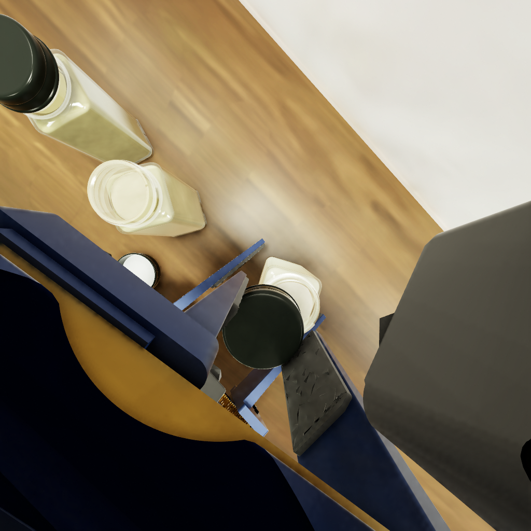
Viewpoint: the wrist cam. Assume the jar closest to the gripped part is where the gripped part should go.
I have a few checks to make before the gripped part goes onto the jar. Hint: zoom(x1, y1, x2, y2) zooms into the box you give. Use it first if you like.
zoom(160, 220, 380, 440)
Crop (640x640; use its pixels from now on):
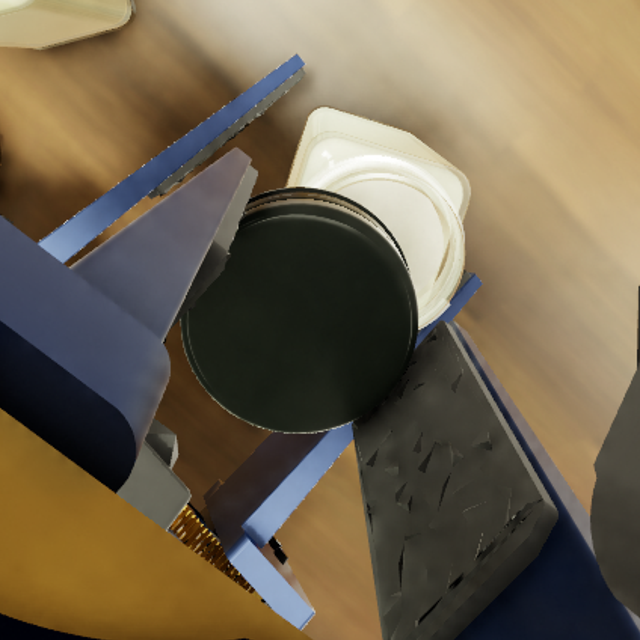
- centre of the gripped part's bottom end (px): [299, 296]
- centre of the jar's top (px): [378, 256]
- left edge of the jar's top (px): [290, 267]
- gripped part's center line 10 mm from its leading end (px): [299, 317]
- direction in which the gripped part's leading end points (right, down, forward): [-0.01, -0.11, 0.99]
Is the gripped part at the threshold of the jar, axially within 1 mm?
no
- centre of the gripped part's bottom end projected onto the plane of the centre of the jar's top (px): [300, 272]
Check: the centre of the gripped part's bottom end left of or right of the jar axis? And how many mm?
left, 16.1 mm
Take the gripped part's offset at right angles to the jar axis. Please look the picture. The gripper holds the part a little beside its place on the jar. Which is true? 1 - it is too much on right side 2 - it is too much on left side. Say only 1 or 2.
2
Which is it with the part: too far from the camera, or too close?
Too far from the camera, 1.4 mm.
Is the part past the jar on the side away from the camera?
Yes
